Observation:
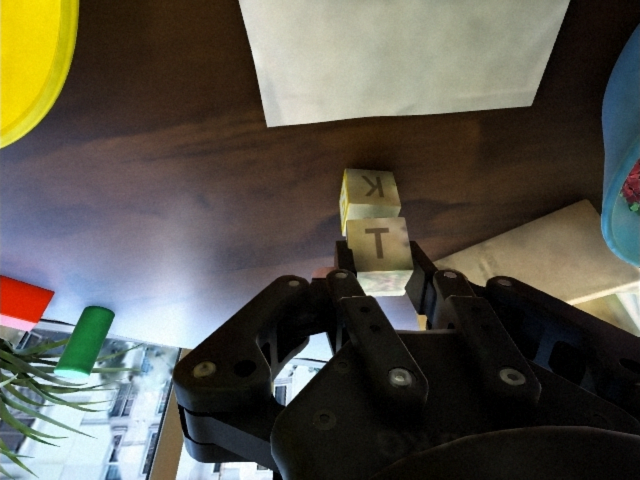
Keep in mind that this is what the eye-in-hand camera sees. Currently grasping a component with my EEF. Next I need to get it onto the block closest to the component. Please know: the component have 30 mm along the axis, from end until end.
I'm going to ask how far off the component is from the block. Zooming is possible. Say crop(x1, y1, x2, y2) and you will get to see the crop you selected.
crop(310, 150, 450, 290)
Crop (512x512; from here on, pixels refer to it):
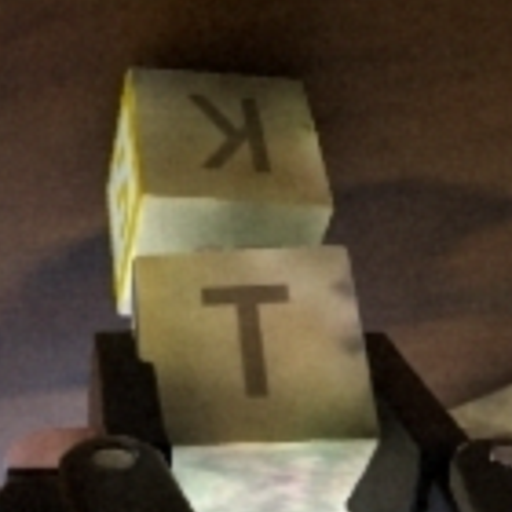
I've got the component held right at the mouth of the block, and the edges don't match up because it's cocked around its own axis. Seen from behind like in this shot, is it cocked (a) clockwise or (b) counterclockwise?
b
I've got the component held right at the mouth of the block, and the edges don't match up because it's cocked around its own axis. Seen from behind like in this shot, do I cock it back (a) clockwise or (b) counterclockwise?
a
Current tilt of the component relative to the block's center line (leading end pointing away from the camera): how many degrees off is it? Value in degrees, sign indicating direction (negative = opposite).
-5
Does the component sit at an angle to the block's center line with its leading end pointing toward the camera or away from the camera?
Toward
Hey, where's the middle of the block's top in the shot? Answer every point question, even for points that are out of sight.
[220, 265]
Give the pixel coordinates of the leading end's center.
[230, 306]
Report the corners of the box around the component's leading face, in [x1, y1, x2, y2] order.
[129, 241, 348, 363]
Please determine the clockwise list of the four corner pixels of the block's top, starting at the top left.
[141, 195], [338, 204], [290, 328], [115, 320]
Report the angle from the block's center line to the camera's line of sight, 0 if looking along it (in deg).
49°
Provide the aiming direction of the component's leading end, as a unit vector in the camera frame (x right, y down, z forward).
[-0.01, -0.84, 0.54]
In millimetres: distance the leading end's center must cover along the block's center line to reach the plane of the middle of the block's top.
10 mm
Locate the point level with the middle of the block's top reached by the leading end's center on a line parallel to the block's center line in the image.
[223, 255]
